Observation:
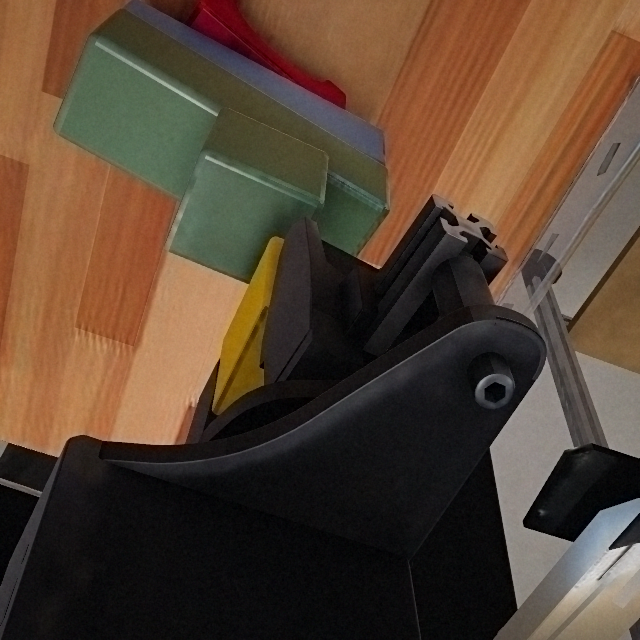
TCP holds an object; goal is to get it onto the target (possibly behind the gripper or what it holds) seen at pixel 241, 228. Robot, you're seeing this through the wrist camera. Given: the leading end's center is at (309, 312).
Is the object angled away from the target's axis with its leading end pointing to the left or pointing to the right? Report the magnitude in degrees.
3 degrees left
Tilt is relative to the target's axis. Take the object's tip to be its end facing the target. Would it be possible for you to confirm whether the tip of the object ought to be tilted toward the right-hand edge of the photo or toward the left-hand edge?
It ought to be tilted toward the right-hand edge.
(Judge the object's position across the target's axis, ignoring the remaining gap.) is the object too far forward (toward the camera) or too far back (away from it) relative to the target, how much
too far back, 6.0 mm
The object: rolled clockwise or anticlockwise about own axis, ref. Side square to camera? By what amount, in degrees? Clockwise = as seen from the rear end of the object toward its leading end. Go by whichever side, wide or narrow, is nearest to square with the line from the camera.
23 degrees clockwise
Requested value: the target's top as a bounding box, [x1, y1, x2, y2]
[160, 148, 326, 299]
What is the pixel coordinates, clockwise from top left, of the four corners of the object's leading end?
(273, 231), (402, 282), (341, 383), (221, 341)
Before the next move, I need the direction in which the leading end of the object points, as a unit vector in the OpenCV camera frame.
[0.00, -0.57, 0.82]
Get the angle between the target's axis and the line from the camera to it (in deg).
30
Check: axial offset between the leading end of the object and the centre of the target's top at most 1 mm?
no
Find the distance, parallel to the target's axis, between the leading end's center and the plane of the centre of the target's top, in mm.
18.7 mm
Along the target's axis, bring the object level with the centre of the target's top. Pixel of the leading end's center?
(315, 267)
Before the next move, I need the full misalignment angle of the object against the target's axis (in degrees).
3
